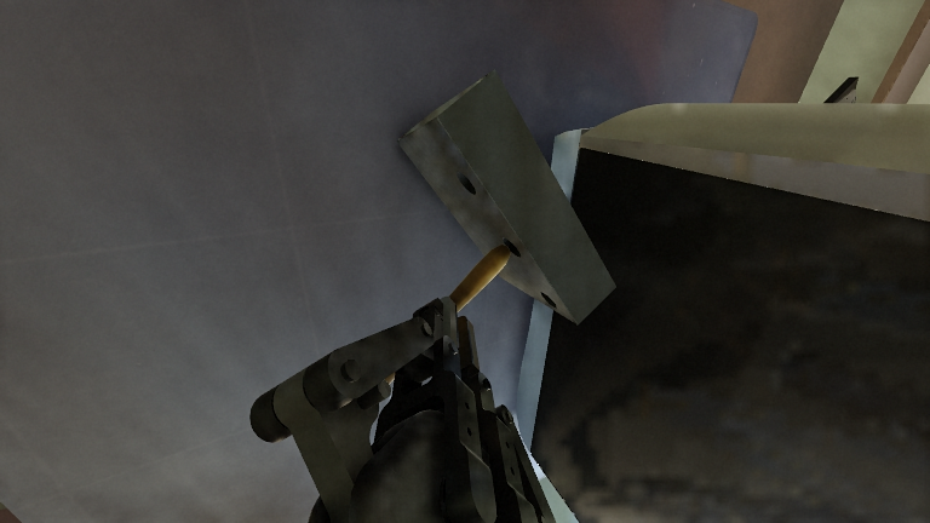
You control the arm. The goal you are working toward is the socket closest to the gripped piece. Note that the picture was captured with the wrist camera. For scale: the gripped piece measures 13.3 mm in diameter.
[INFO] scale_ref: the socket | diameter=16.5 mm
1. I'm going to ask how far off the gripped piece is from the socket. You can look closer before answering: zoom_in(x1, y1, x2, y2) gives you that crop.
zoom_in(430, 190, 560, 320)
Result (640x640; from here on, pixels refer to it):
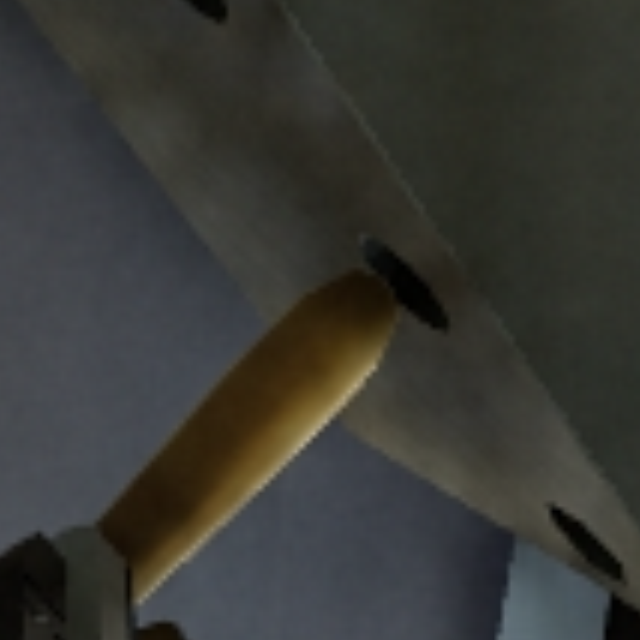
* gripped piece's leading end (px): (382, 284)
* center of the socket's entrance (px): (404, 284)
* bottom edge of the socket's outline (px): (448, 332)
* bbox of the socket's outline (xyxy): [359, 236, 449, 331]
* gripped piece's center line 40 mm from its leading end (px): (173, 504)
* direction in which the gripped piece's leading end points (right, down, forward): [0.67, -0.67, 0.33]
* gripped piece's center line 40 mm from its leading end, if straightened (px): (150, 496)
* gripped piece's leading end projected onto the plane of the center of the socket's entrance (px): (394, 274)
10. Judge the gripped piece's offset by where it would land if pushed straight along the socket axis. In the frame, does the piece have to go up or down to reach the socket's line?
It has to go down in the frame.
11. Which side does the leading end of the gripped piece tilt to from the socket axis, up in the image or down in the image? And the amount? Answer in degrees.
up, 4°
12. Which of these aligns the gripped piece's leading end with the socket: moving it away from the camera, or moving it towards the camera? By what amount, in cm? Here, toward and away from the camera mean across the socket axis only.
Can't tell exactly from this view: probably between 0.30 cm towards and 1.00 cm away. I'd look again from closer, or from another side.
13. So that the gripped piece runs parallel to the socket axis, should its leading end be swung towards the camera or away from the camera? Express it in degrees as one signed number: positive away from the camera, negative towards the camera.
-12
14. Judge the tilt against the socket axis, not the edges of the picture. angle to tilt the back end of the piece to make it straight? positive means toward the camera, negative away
-12°
